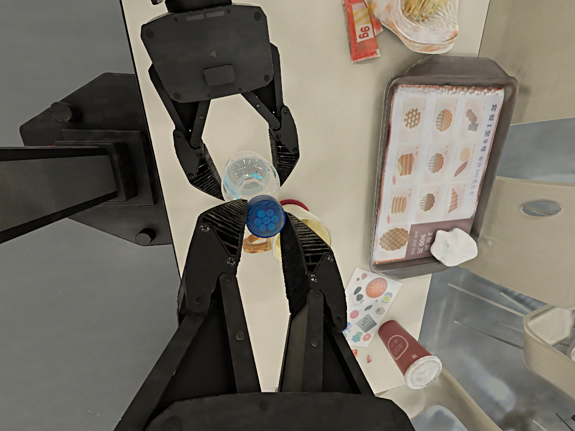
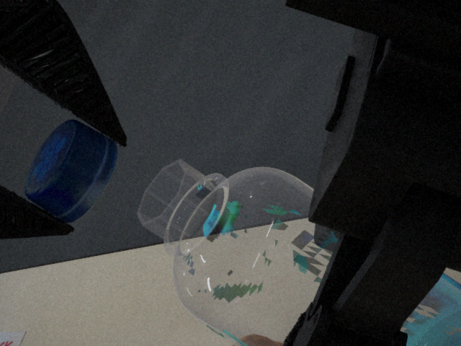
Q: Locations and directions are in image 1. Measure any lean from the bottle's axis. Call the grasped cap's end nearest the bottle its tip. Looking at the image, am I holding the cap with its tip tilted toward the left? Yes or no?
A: Yes
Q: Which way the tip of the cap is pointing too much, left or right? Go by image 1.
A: It points too much to the left.
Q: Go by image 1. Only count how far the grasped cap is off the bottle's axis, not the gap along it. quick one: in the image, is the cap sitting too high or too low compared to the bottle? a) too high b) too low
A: b
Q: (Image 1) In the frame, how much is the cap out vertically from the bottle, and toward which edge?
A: 11.5 mm, toward the bottom edge
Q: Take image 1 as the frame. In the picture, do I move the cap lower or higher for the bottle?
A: Move it higher in the picture.
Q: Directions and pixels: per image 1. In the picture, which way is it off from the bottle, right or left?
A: right
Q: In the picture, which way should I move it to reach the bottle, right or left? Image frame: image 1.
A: left
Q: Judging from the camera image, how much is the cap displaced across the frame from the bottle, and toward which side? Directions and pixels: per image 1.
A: 6.5 mm toward the right
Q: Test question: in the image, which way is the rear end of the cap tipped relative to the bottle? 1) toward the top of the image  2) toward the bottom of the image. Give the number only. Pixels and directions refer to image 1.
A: 2
